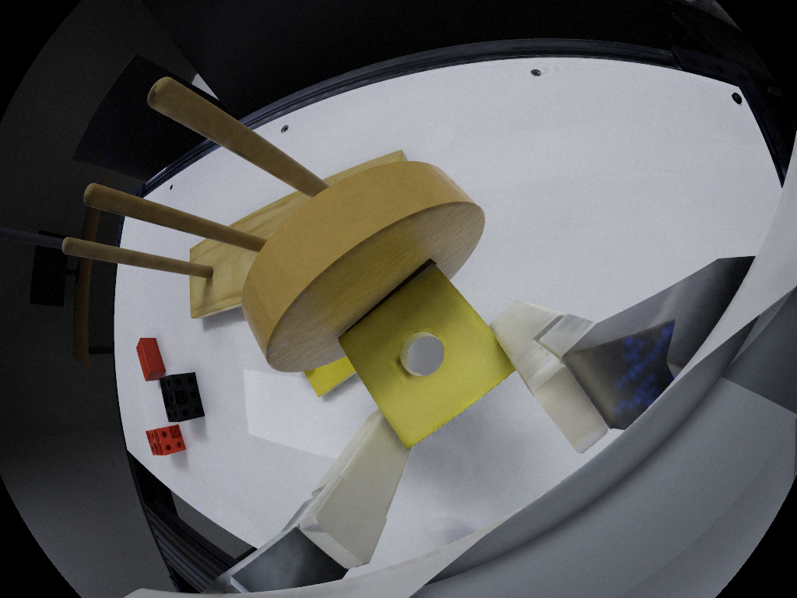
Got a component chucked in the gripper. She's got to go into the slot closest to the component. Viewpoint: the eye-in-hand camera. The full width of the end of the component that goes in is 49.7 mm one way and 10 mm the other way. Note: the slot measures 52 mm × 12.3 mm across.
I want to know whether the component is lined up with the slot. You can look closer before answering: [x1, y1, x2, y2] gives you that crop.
[240, 160, 470, 390]
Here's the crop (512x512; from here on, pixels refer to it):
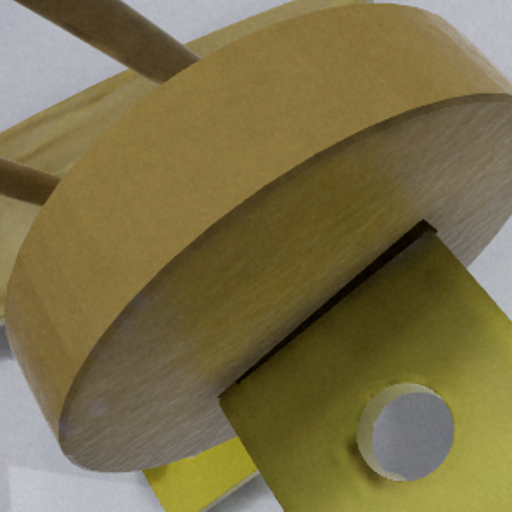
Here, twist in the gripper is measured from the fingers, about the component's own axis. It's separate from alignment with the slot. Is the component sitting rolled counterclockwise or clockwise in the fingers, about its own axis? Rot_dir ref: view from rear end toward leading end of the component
Clockwise
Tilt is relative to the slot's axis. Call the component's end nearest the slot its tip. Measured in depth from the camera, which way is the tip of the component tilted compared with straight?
Away from the camera
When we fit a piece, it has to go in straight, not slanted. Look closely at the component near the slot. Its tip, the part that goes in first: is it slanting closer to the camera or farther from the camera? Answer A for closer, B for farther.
B
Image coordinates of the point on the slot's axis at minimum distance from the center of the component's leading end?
(334, 326)
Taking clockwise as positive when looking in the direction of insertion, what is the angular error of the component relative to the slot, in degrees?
9°
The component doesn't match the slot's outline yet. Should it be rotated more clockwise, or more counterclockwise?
It should be rotated more counterclockwise.
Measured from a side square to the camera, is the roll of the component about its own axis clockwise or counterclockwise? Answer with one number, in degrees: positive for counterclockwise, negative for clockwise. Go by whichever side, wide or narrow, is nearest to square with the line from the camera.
7
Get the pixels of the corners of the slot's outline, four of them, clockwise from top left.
(214, 398), (423, 218), (438, 231), (245, 395)
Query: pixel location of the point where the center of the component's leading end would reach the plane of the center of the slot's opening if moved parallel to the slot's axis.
(321, 312)
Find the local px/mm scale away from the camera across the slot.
1.5
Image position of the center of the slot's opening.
(325, 315)
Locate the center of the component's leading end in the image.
(330, 324)
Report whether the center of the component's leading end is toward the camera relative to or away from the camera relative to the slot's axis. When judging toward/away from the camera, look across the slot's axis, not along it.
Toward
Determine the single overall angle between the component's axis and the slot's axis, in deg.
10°
